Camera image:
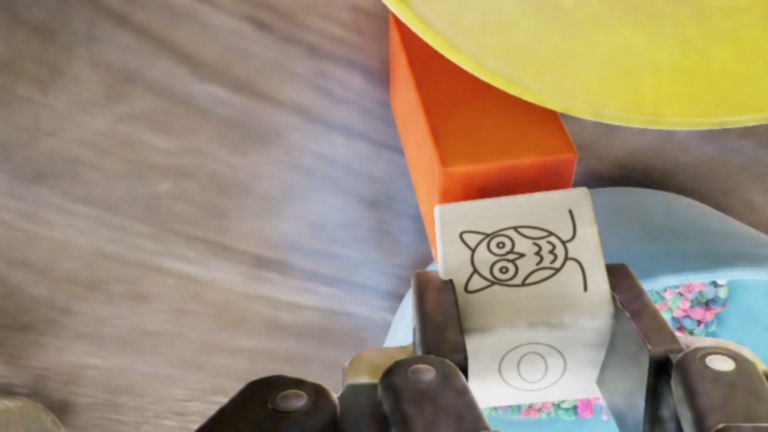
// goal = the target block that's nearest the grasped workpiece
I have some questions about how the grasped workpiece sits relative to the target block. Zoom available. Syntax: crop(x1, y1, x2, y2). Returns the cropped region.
crop(320, 52, 700, 432)
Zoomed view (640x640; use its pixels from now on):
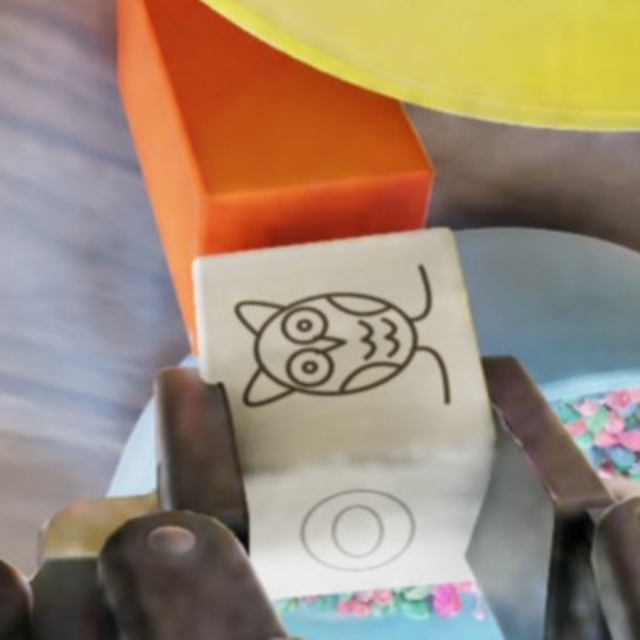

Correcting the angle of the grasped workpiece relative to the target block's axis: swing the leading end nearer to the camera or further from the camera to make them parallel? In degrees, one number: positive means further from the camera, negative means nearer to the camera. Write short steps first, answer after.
If it were straight, the grasped workpiece would be seen about 49° from end-on
It's seen about 53° from end-on
Its back end leans 53 - 49 = 4° further from the camera, so its leading end points nearer to the camera
Answer: 4

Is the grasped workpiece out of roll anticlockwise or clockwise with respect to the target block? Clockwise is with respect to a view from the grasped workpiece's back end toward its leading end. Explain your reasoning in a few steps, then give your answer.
Across its leading end, its midline runs from (205, 329) to (450, 301)
Matched to the target block, that would run from (205, 317) to (448, 314)
So it's rolled about 10° anticlockwise
Answer: Anticlockwise

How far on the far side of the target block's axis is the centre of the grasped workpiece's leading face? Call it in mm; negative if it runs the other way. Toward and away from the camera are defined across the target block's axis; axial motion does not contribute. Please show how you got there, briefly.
Leading end at (327, 315), target block at (310, 271)
Gap along the axis ≈ 7.1 mm
Pushed straight on, it lands at (312, 275)
Its miss has a component of 4.5 px further from the camera
Scale that way ≈ 5.42 px/mm
Offset = 4.5 / 5.42 = 0.8 mm
Answer: 0.8

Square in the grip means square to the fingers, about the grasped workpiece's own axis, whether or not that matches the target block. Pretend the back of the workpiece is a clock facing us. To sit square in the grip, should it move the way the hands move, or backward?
It should move the way the hands move, 10°.

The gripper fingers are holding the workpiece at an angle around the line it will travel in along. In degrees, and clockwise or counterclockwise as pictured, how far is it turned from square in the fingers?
10 degrees, counterclockwise

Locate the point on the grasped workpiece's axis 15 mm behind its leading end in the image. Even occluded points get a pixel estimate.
(341, 419)

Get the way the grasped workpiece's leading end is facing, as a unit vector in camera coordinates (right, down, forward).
[-0.02, -0.78, 0.63]

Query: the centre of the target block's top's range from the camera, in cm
18.8 cm

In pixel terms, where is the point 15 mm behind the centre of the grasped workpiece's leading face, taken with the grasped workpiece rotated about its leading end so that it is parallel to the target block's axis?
(362, 408)
